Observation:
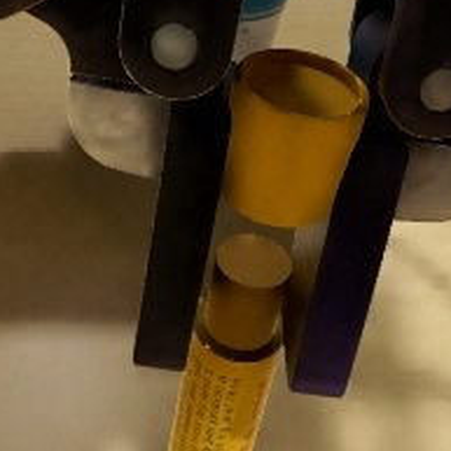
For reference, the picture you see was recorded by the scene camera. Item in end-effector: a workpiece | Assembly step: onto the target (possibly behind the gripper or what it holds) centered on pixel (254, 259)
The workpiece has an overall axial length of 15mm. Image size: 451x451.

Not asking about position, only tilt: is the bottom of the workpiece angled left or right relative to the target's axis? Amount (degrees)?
left, 1°
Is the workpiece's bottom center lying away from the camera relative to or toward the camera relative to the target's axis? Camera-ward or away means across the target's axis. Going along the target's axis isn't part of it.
toward
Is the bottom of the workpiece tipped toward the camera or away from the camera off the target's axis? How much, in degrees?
away, 5°
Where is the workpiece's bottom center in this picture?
(276, 185)
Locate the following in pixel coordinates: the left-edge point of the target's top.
(216, 250)
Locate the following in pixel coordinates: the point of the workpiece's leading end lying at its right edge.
(336, 200)
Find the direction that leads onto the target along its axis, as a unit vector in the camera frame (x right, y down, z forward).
[-0.18, 0.88, 0.44]
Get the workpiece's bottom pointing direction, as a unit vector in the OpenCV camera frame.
[-0.18, 0.83, 0.52]
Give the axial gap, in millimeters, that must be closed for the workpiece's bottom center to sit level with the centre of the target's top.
19.7 mm
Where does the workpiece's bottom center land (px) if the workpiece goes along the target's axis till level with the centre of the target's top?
(248, 301)
